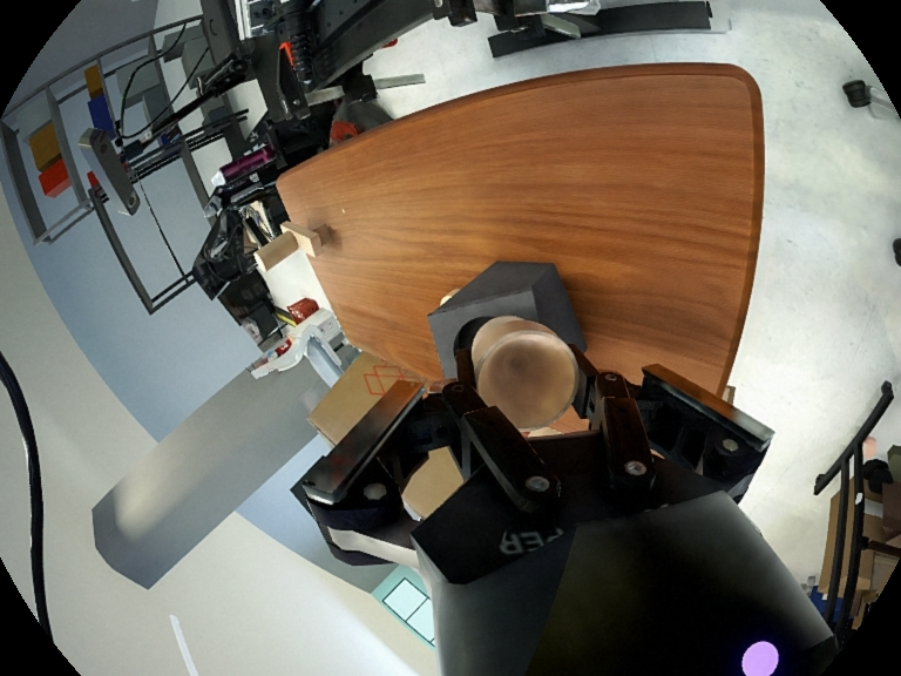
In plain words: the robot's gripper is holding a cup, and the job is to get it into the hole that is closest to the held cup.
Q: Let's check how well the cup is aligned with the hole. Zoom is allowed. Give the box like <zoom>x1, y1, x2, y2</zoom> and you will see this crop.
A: <zoom>410, 250, 600, 440</zoom>
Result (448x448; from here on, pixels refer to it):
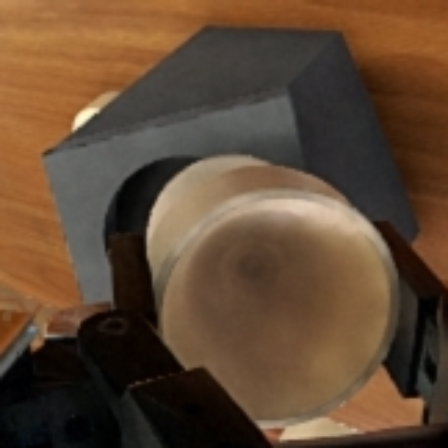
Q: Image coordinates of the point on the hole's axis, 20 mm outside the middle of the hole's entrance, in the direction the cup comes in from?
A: (178, 258)
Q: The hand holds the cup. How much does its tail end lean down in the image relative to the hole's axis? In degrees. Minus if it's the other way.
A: -1
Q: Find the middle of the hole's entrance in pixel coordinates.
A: (185, 237)
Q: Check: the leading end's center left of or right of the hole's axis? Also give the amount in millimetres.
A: 12 mm right
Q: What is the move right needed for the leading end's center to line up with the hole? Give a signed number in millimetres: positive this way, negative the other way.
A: -12
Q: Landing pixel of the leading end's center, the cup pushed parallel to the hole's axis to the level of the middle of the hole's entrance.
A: (231, 219)
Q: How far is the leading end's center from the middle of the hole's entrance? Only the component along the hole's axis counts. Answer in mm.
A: Unclear from this far: about 0 to 23 mm. A closer look would settle it.
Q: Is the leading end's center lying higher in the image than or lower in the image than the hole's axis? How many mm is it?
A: 6 mm higher
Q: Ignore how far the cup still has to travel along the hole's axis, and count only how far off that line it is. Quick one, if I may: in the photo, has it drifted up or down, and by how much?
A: Up, 6 mm
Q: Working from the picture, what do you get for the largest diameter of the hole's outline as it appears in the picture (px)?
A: 165
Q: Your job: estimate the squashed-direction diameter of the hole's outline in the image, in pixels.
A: 157
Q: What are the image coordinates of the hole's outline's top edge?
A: (187, 155)
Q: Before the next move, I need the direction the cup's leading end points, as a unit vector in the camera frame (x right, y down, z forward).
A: [0.01, -0.21, 0.98]
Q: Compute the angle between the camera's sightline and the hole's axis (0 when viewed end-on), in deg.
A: 16
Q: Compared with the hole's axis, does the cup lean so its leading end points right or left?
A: Left
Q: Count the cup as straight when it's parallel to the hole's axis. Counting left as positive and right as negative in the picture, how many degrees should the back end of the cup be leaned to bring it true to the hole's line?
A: 10°
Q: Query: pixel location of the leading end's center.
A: (230, 236)
